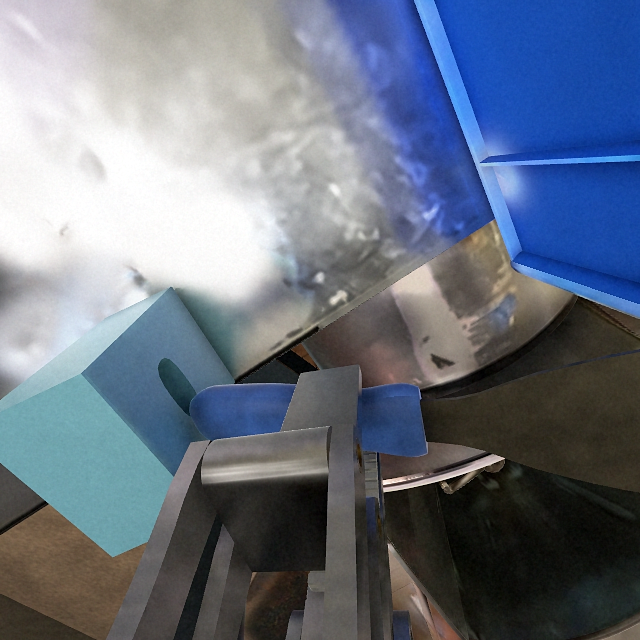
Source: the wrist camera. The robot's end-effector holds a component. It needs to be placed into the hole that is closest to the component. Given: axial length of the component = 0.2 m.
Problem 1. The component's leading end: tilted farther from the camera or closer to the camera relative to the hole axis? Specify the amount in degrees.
farther, 20°
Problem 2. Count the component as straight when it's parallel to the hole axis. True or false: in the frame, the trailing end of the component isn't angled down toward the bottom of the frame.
False
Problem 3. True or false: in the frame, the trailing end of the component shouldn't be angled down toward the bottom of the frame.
True
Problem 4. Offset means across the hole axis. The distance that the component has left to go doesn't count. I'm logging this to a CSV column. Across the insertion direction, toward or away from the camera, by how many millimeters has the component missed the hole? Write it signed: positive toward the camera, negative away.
3
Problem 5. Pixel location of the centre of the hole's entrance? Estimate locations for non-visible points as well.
(180, 388)
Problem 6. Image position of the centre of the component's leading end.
(197, 415)
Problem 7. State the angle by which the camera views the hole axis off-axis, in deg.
62°
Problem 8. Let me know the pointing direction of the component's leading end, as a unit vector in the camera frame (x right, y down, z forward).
[-0.92, 0.09, 0.38]
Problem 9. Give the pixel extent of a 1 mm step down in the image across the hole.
2.0
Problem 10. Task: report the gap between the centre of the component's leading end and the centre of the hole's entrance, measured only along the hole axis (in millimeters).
4 mm
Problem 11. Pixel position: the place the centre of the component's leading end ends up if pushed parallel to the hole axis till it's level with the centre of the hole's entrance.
(190, 419)
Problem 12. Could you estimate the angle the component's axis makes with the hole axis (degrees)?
27°
